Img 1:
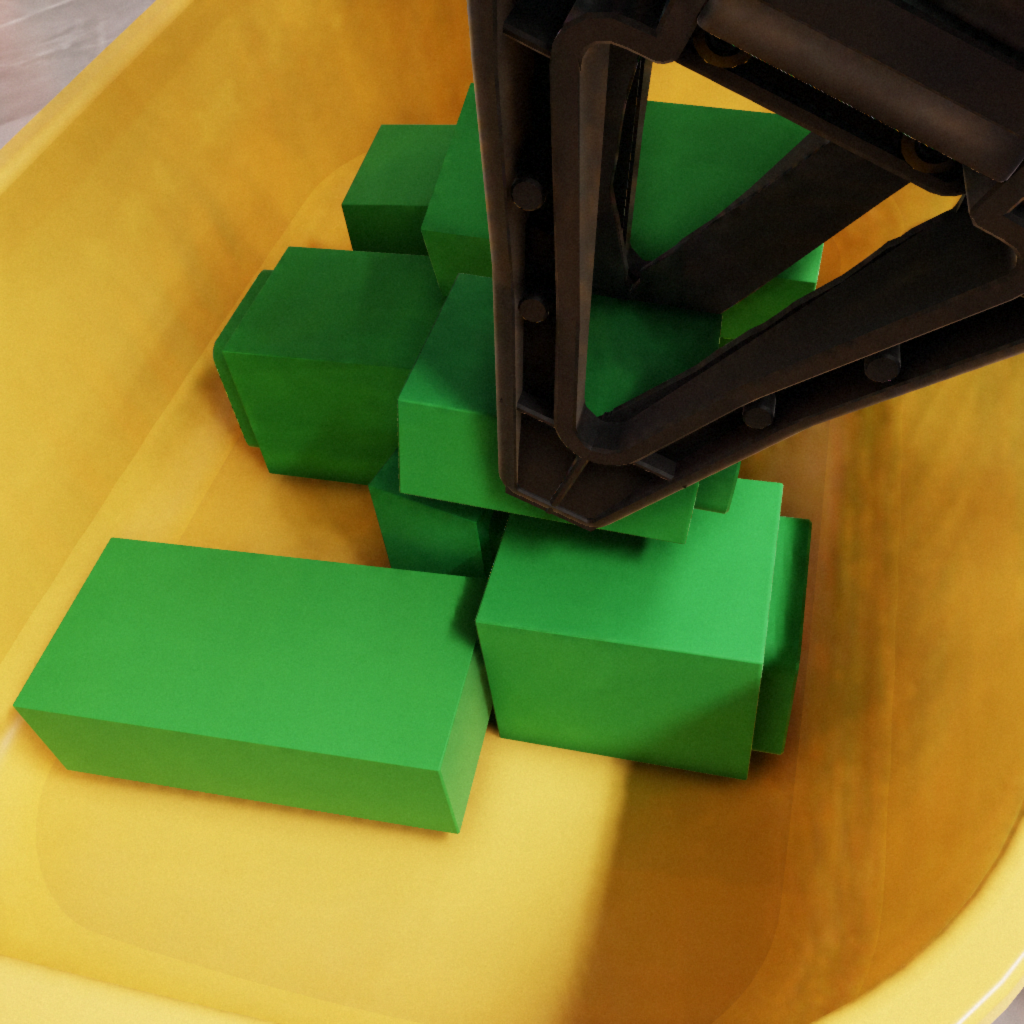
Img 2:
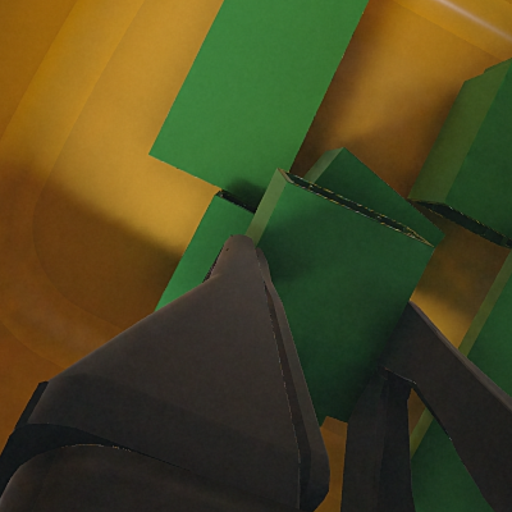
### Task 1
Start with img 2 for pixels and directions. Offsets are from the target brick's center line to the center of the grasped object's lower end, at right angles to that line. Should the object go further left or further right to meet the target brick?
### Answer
left
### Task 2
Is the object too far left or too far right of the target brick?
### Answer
right
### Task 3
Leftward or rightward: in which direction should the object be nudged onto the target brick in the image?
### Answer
Leftward
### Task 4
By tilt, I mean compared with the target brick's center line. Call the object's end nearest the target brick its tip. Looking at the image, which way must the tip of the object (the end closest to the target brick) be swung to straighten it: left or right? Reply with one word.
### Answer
right
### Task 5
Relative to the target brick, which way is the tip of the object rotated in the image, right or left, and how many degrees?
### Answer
Left, 4 degrees
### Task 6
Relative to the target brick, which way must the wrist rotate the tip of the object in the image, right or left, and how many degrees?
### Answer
Right, 4 degrees
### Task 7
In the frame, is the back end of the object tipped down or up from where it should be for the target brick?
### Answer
down
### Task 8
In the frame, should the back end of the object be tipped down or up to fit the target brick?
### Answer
up
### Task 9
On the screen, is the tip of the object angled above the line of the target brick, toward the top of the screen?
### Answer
Yes
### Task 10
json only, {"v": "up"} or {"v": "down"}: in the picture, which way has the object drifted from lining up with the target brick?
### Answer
{"v": "up"}
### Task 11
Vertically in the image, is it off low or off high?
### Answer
High
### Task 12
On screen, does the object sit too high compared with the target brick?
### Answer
Yes
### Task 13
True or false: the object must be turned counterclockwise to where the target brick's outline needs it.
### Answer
False
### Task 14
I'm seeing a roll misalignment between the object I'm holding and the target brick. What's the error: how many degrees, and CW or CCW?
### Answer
2° CCW
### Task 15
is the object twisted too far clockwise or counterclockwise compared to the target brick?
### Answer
counterclockwise
